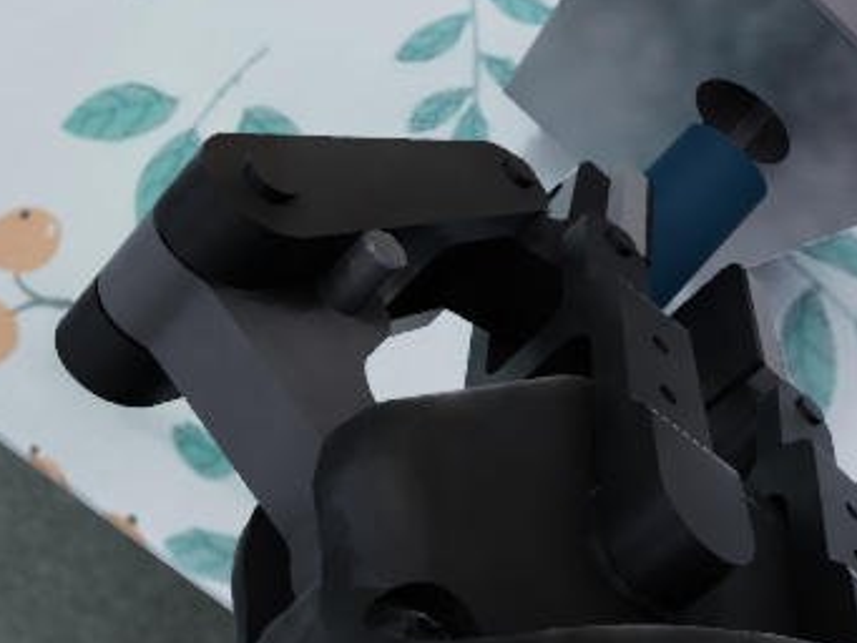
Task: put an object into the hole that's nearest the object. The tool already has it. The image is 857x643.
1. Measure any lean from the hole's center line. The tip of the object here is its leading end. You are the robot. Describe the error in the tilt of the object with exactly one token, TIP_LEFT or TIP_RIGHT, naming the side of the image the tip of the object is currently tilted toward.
TIP_RIGHT
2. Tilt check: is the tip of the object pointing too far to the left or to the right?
right
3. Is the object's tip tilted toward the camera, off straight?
Yes.
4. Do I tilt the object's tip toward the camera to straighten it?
No.
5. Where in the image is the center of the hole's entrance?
(741, 122)
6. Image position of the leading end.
(726, 161)
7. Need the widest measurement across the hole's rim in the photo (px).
113
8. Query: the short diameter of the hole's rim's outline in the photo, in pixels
58
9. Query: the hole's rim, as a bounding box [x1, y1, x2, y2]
[695, 78, 789, 164]
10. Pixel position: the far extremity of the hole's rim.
(723, 144)
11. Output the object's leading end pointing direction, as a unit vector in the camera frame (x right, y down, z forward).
[0.67, -0.72, 0.20]
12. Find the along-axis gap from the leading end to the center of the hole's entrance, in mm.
8.9
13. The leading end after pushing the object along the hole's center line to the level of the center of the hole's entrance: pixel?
(751, 131)
